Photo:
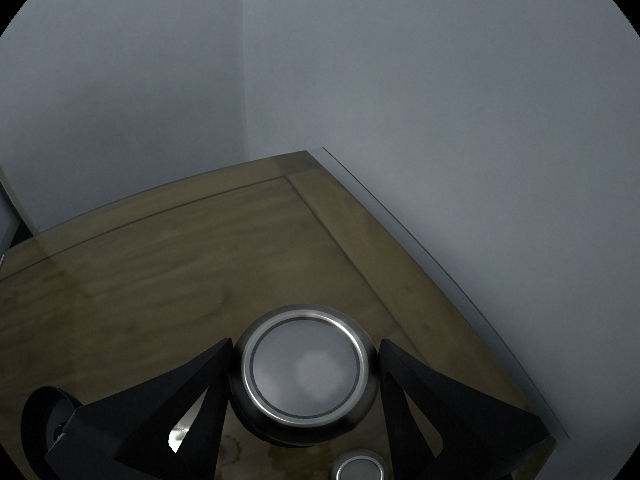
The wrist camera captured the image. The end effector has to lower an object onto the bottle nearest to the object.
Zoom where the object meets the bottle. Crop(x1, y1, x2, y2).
crop(180, 190, 470, 480)
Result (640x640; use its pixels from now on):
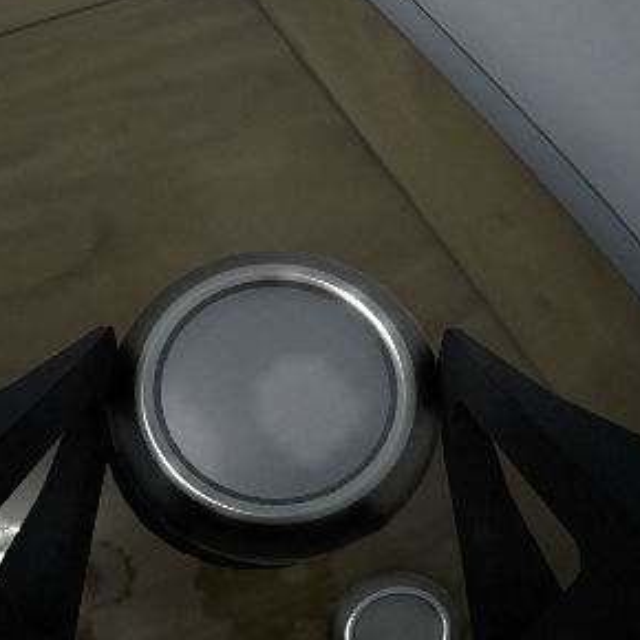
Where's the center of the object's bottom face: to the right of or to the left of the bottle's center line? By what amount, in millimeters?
4.2 mm right
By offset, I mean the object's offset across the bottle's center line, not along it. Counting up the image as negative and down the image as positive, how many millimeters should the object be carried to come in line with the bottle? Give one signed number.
+3.8 mm
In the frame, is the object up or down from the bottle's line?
It's up from the line in the frame.
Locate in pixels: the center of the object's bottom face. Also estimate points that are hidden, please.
(275, 403)
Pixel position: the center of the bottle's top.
(252, 422)
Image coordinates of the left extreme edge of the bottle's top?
(101, 408)
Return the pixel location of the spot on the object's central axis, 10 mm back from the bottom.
(275, 390)
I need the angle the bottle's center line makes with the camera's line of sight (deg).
13
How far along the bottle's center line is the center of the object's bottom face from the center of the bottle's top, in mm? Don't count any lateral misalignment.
Unclear from nearly end-on: about 0 to 12 mm. A look from the side would help.
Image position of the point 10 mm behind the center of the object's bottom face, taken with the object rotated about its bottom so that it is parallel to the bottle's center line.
(276, 390)
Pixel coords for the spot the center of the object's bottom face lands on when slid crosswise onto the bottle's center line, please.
(252, 421)
